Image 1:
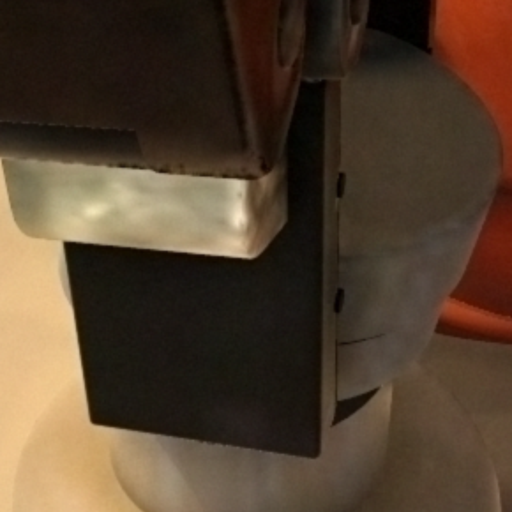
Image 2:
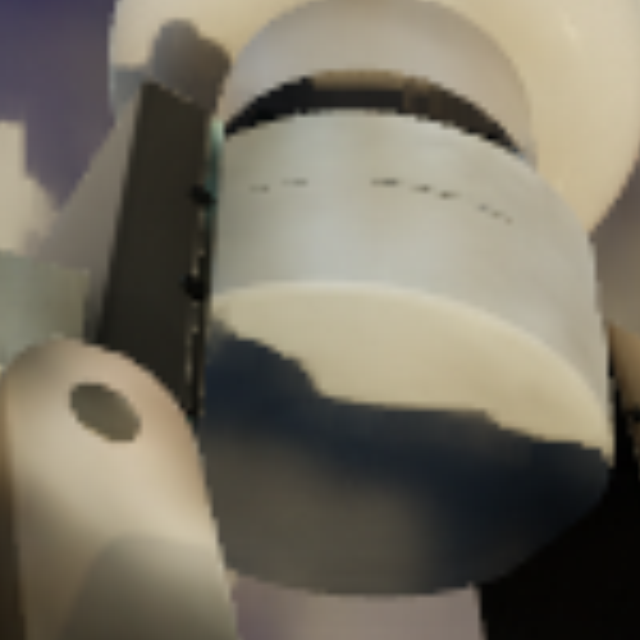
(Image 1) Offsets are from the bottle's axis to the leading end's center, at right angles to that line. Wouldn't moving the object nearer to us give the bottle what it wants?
Yes

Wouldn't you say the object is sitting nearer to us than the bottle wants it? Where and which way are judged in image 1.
No

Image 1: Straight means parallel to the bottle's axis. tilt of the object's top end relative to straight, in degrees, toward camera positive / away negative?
-2°

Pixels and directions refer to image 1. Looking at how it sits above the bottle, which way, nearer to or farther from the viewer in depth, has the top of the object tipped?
Away from the viewer

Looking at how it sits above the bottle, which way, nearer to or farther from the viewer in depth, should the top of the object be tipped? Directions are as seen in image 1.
Toward the viewer

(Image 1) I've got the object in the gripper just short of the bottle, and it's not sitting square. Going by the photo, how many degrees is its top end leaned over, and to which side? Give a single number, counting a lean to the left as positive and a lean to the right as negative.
-11°
